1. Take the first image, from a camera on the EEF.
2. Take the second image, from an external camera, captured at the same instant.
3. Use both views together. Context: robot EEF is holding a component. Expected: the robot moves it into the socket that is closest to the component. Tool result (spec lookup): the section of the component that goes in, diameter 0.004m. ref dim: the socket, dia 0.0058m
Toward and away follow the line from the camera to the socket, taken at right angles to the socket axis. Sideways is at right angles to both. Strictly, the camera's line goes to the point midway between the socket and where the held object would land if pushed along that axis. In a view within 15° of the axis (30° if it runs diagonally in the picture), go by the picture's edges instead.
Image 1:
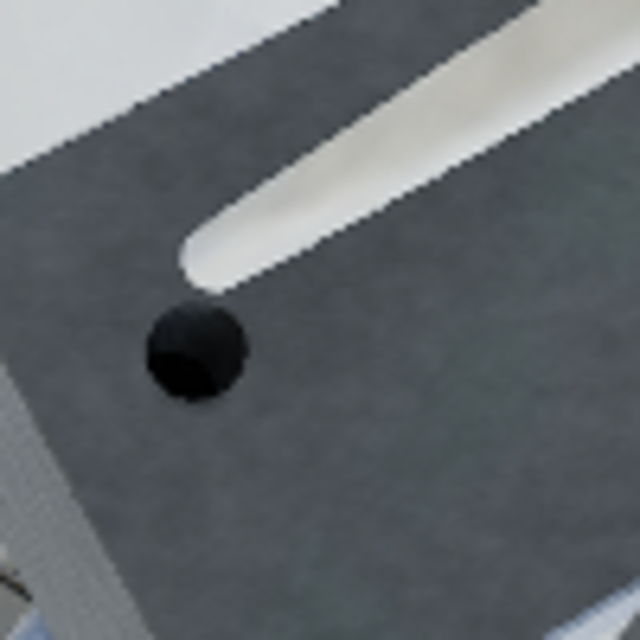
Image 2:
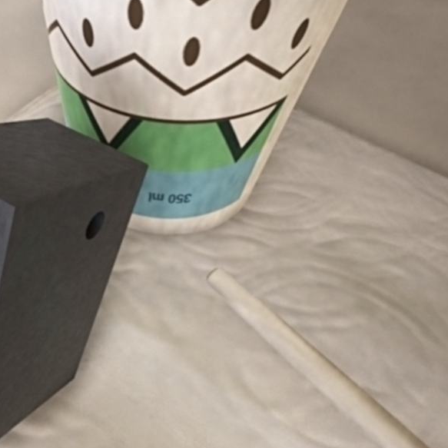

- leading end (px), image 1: (209,261)
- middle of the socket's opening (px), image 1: (196,351)
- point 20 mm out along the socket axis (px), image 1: (247,263)
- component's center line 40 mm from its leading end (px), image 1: (534,63)
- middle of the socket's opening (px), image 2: (95,225)
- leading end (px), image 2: (211,273)
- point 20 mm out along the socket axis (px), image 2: (190,278)
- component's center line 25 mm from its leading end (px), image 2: (341,391)
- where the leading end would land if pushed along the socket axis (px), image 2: (100,213)
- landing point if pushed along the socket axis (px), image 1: (153,361)

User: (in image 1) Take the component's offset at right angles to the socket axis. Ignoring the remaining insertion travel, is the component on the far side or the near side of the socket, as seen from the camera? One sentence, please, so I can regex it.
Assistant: It is on the near side.

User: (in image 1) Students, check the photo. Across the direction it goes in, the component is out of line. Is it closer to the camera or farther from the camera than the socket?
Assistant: Closer

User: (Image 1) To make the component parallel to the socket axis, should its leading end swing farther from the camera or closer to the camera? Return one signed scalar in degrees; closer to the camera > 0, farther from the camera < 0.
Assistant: -6

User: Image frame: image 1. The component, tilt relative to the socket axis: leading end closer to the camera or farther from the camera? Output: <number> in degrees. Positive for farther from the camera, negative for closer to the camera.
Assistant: -6
